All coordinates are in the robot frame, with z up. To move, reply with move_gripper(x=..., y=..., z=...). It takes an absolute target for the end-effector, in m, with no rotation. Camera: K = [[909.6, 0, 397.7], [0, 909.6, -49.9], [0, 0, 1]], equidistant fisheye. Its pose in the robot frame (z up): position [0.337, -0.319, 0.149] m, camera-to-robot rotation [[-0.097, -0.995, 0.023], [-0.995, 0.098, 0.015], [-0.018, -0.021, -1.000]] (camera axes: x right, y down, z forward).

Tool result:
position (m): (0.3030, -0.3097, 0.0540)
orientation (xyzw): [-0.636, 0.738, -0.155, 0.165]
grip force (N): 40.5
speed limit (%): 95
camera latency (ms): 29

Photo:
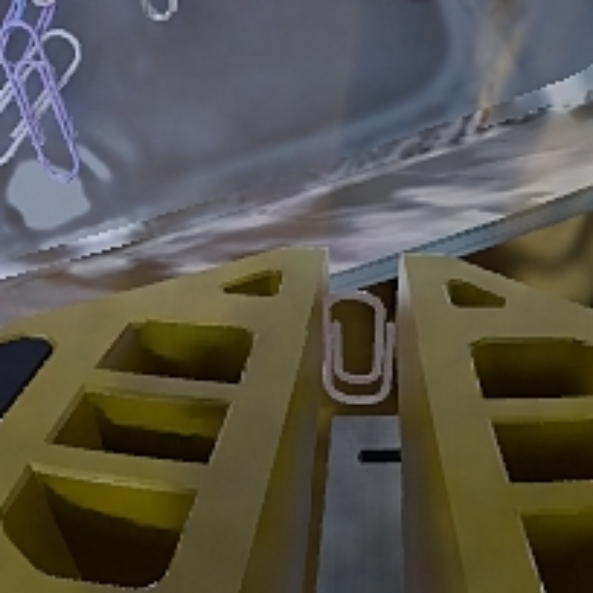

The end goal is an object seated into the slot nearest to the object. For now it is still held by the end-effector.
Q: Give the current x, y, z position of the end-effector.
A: (0.3030, -0.3097, 0.0540)
